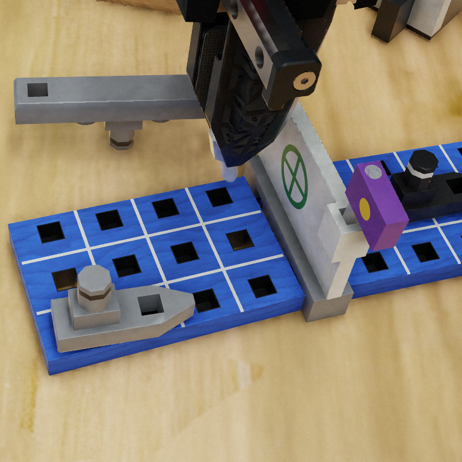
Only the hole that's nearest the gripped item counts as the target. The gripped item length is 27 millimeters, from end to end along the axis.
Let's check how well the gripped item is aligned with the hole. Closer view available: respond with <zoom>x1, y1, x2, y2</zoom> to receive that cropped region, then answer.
<zoom>170, 140, 270, 240</zoom>
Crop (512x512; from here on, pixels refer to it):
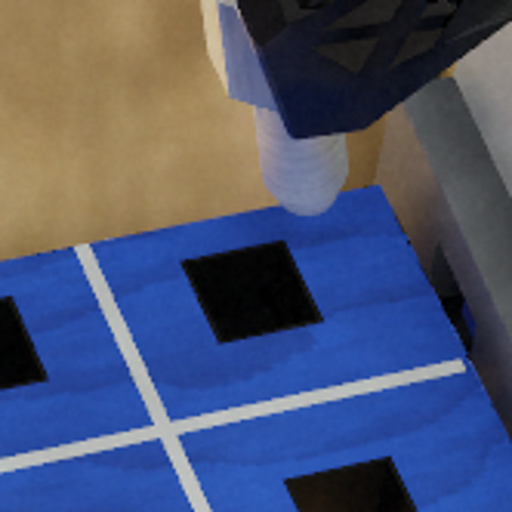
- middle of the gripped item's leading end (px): x=307, y=196
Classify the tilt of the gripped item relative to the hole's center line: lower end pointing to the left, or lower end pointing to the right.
right
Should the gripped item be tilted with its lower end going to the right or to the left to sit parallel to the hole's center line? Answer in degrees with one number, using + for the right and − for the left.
-11
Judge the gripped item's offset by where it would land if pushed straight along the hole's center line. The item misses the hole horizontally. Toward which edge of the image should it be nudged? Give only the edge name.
left
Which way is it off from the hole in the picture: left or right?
Right
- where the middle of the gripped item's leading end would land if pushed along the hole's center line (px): x=289, y=292
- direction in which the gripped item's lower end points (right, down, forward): [0.07, 0.59, 0.80]
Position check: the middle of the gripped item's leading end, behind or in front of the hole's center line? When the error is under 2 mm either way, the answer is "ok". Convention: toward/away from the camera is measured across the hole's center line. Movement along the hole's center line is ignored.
ok
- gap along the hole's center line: 11 mm
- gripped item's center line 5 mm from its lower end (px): x=302, y=152
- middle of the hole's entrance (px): x=251, y=291
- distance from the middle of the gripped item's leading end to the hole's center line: 3 mm
